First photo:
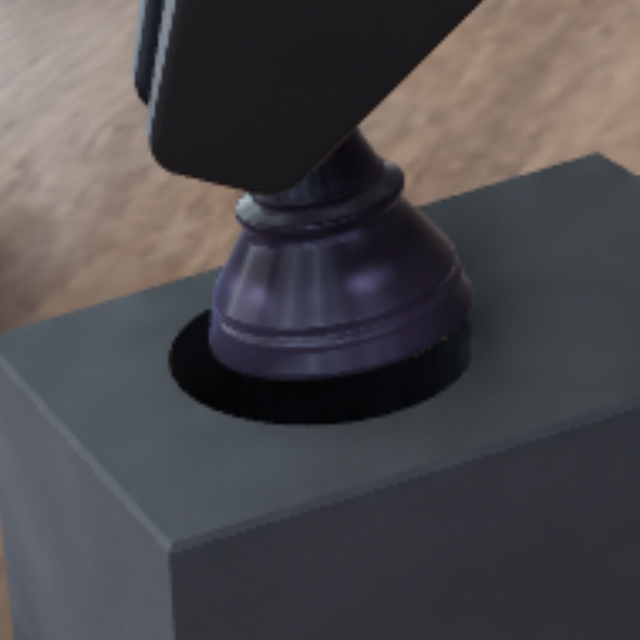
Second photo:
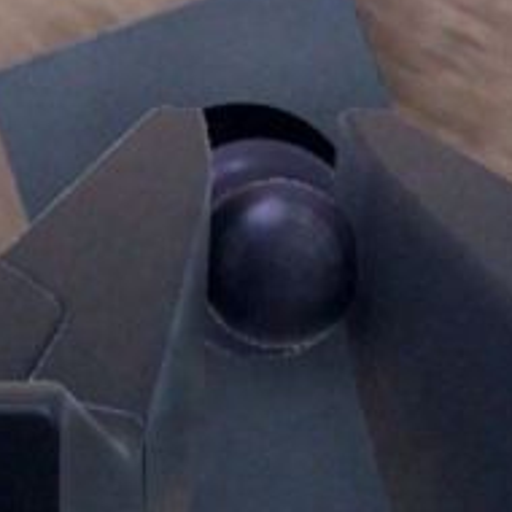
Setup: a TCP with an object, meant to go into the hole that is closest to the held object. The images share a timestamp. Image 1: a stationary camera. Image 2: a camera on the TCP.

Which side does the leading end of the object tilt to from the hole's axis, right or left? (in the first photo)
right
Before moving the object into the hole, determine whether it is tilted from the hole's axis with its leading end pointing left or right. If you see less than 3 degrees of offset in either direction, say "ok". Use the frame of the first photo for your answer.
right
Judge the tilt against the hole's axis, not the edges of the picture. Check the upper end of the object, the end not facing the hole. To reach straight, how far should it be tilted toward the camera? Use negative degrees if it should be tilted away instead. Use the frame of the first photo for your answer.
3°
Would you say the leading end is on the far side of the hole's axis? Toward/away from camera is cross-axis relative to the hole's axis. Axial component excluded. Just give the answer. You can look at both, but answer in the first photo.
yes
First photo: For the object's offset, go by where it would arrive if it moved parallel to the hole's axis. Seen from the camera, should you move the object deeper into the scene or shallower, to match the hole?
Shallower
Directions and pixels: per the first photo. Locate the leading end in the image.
(339, 320)
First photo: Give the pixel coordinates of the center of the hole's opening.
(319, 348)
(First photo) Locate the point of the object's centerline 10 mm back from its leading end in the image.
(320, 205)
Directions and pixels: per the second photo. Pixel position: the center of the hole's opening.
(241, 225)
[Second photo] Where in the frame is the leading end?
(259, 247)
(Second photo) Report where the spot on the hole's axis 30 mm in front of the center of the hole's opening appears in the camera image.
(229, 287)
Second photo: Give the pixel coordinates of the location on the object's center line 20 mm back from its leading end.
(273, 259)
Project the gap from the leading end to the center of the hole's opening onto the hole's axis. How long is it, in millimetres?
1.3 mm
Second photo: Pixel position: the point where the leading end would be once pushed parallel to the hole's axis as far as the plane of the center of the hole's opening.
(259, 245)
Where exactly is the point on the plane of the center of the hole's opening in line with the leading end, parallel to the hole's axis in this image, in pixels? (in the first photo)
(339, 335)
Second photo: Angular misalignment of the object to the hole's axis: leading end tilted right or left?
left
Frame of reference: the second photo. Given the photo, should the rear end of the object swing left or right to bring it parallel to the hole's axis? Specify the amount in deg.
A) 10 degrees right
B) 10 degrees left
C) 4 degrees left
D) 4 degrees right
C
